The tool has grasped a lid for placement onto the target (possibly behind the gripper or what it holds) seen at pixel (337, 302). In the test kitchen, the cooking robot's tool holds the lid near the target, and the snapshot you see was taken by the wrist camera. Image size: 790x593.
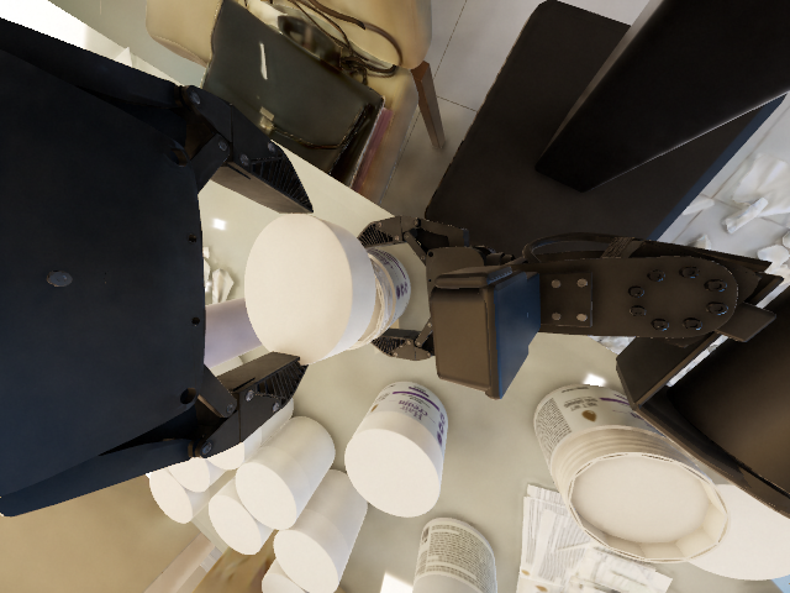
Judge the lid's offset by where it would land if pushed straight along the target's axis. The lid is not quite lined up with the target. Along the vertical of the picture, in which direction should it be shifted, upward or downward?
Downward
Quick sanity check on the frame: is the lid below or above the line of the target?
Above
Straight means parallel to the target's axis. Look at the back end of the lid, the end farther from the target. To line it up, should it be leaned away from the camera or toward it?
Toward it
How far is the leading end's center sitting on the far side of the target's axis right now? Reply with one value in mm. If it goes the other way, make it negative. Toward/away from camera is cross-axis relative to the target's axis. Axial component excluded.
-12.2
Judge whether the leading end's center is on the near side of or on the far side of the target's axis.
near side
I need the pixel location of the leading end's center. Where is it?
(319, 289)
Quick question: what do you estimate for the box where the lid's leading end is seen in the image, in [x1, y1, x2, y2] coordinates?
[274, 222, 375, 354]
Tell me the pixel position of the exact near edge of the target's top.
(382, 288)
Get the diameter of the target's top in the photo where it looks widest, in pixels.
101 px
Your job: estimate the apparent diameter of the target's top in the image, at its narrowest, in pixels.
86 px
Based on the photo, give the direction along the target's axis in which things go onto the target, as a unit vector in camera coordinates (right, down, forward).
[0.30, -0.19, 0.94]
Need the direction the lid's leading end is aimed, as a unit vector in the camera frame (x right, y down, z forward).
[0.43, -0.04, 0.90]
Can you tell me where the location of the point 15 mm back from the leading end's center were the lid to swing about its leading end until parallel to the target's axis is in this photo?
(306, 292)
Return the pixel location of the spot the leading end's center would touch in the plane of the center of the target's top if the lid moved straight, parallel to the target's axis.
(342, 283)
